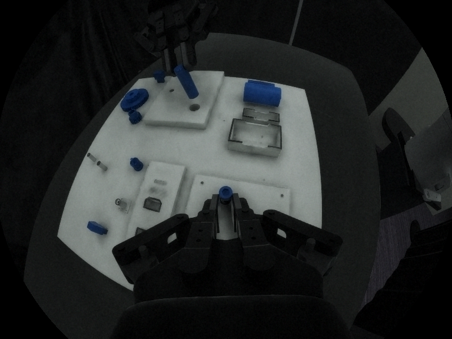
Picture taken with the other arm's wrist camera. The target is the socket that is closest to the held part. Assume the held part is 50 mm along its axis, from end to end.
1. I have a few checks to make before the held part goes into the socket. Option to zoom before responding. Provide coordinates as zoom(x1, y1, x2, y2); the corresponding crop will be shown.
zoom(130, 40, 230, 140)
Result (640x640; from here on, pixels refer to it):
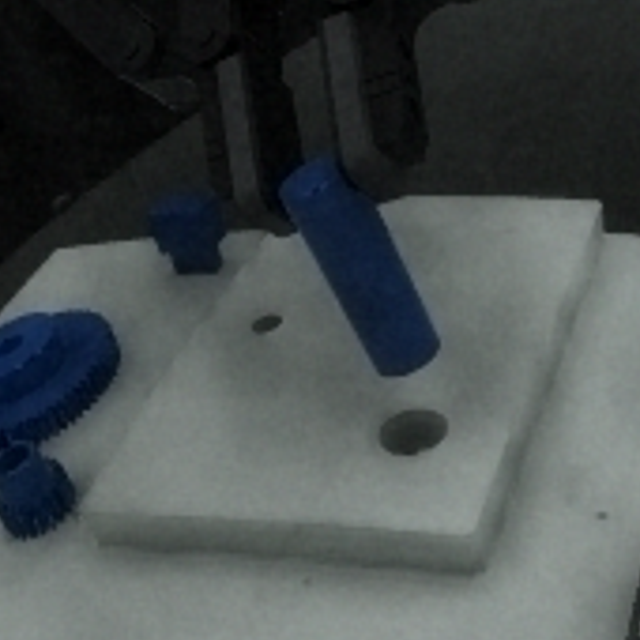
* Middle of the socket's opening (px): [413, 431]
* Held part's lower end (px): [408, 355]
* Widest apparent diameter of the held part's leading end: 72 px
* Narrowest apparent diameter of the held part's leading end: 37 px
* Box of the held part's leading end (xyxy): [375, 332, 441, 379]
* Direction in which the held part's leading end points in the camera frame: [0.24, 0.41, 0.88]
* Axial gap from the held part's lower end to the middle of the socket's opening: 22.6 mm
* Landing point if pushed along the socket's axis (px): [423, 429]

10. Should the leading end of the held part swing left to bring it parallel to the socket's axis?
Yes

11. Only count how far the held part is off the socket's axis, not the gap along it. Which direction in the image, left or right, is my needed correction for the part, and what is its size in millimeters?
Left, 2.5 mm

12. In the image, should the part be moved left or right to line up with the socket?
Left
